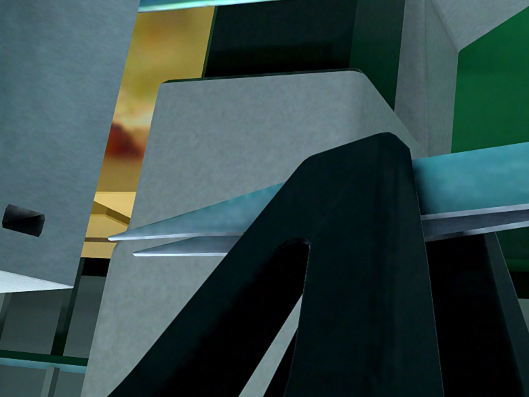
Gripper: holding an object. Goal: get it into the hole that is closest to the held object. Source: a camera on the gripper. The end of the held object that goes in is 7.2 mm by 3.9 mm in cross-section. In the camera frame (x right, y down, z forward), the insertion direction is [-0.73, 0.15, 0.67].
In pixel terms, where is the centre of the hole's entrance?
(23, 220)
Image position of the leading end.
(122, 246)
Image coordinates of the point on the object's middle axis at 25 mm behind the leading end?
(214, 231)
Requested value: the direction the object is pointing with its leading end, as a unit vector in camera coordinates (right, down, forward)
[-0.72, 0.16, 0.67]
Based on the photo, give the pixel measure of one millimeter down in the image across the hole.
5.1
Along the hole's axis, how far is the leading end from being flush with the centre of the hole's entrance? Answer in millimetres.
34 mm
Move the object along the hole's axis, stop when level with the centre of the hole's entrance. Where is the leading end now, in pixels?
(29, 258)
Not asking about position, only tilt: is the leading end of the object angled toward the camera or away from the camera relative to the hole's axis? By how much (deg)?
0.3° away
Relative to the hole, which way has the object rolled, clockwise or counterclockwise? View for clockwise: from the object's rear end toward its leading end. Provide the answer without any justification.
Clockwise
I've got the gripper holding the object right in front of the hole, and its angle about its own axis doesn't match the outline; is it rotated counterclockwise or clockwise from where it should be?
It's rotated 15.6° clockwise from where it should be.
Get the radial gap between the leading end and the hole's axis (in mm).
7
